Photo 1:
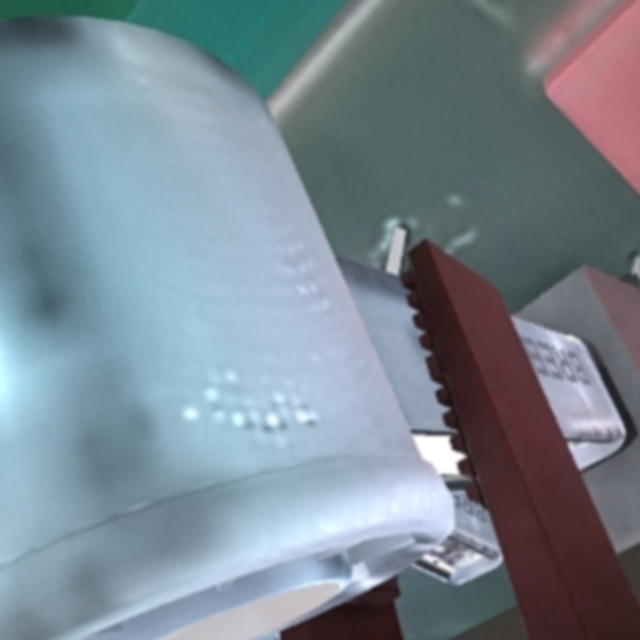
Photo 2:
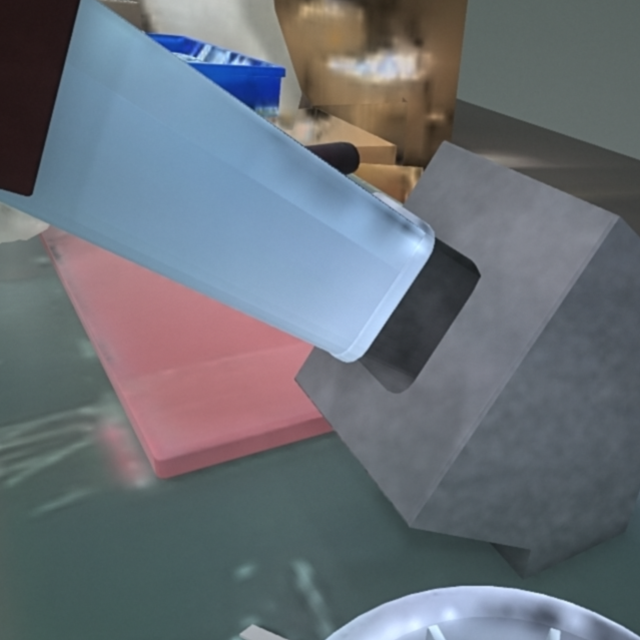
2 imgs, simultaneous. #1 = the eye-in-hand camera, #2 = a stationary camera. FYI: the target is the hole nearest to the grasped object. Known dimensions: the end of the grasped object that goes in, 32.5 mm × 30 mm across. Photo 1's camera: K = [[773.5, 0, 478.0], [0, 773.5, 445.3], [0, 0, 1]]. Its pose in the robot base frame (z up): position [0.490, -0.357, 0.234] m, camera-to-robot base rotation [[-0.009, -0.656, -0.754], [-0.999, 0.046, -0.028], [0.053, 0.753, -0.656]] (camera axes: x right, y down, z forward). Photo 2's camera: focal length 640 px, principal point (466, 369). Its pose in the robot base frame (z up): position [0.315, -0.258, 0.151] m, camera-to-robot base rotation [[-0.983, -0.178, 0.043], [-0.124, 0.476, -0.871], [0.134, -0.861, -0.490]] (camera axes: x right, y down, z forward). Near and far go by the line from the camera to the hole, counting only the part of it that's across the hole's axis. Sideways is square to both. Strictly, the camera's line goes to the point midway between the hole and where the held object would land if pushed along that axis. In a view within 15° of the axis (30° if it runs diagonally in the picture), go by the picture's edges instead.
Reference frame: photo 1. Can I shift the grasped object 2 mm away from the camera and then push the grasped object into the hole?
No. Swing the grasped object's rear end 4 degrees away from the camera, pivoting on its leading end. Then make that move, and slide it straight in.
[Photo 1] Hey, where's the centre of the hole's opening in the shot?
(567, 412)
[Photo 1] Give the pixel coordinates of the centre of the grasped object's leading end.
(555, 412)
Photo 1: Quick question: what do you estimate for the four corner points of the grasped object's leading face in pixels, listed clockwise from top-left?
(484, 385), (577, 328), (633, 442), (533, 495)
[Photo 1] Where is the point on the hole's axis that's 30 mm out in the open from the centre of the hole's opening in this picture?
(511, 409)
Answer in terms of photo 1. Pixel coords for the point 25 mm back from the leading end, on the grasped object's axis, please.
(512, 407)
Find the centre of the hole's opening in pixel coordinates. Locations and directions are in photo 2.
(405, 307)
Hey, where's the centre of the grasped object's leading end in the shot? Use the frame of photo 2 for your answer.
(369, 278)
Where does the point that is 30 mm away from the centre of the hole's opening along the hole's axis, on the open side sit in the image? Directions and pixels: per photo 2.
(297, 248)
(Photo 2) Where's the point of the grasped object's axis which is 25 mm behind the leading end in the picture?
(267, 218)
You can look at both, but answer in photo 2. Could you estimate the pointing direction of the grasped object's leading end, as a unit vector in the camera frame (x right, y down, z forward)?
[0.65, 0.35, 0.67]
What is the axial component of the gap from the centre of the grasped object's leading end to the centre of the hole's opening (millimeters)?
11
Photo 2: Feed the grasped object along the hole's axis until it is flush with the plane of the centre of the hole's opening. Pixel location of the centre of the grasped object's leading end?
(405, 298)
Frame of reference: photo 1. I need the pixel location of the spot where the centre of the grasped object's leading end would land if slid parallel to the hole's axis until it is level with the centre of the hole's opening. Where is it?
(574, 413)
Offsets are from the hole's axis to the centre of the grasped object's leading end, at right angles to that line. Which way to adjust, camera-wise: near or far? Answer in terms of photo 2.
Near.
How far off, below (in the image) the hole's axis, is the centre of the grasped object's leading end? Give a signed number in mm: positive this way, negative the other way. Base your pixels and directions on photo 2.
-2
